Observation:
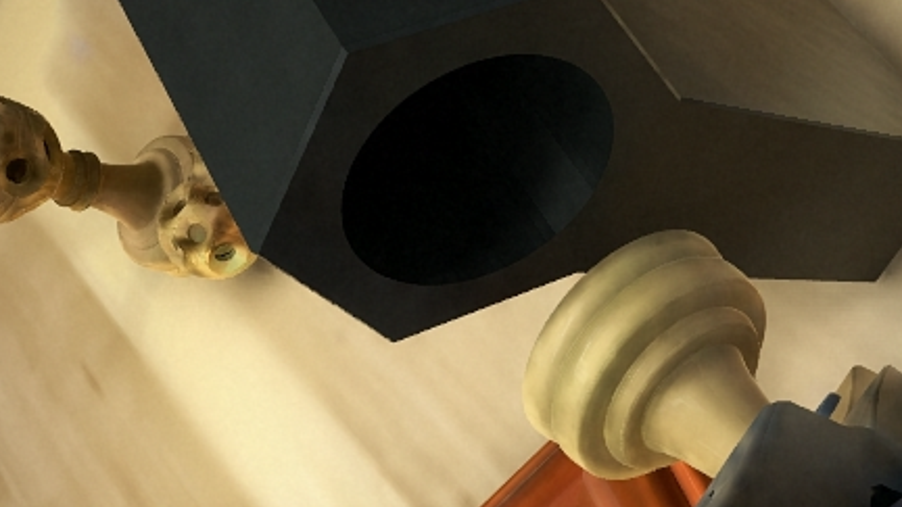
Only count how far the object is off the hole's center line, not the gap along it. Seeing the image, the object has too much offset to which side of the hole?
The right
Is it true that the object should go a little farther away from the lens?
No
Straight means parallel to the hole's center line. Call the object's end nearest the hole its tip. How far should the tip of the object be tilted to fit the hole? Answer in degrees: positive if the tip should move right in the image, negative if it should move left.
+11°
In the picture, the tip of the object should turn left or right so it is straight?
right
